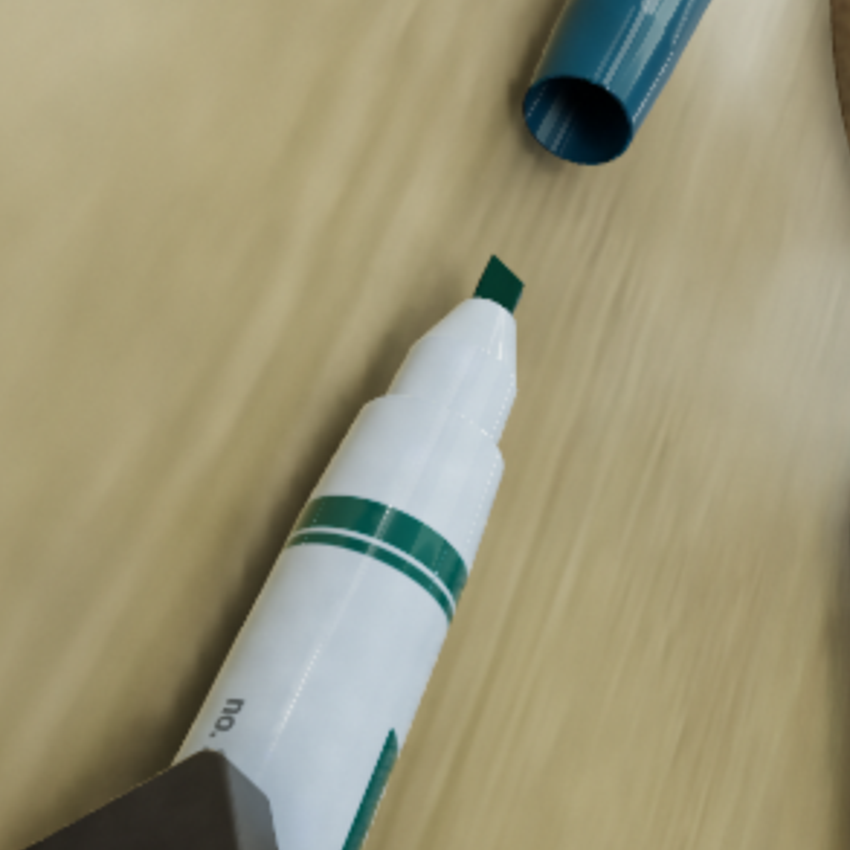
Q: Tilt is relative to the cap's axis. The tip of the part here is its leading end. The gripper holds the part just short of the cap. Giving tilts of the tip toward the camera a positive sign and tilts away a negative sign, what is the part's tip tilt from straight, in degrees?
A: +2°
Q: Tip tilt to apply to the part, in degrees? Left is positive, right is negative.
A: -2°
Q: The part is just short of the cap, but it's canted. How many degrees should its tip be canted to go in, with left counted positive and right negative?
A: -2°
